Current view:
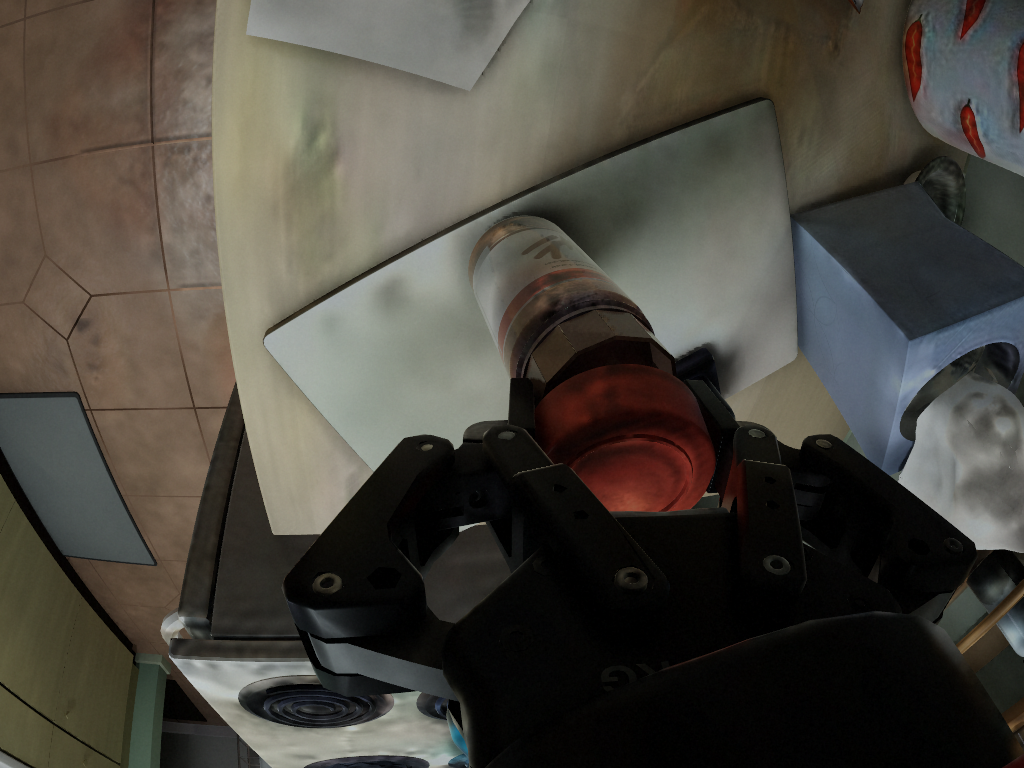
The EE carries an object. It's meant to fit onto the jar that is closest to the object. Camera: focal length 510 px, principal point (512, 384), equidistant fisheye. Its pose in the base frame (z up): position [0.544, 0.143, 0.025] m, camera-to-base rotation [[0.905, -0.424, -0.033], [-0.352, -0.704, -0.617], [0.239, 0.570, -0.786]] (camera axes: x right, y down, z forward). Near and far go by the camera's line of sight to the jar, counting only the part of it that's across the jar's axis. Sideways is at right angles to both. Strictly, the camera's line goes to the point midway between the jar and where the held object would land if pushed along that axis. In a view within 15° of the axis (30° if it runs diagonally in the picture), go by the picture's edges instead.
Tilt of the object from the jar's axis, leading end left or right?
Right

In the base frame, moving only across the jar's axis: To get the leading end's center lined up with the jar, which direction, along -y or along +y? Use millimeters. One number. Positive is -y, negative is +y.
-4.6

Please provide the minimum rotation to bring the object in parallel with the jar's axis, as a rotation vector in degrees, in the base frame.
[4, 13, 0]

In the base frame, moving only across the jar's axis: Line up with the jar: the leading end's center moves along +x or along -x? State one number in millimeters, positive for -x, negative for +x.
-4.2

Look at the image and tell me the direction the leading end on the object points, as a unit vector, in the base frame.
[0.23, -0.07, -0.97]

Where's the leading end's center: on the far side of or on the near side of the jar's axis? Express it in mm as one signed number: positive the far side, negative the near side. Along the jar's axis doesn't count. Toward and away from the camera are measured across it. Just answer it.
3.8
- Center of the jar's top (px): (611, 401)
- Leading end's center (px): (614, 437)
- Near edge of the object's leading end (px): (576, 373)
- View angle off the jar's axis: 45 degrees
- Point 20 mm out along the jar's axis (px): (637, 442)
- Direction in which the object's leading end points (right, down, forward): [0.00, -0.60, 0.80]
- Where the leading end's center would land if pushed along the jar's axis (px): (602, 416)
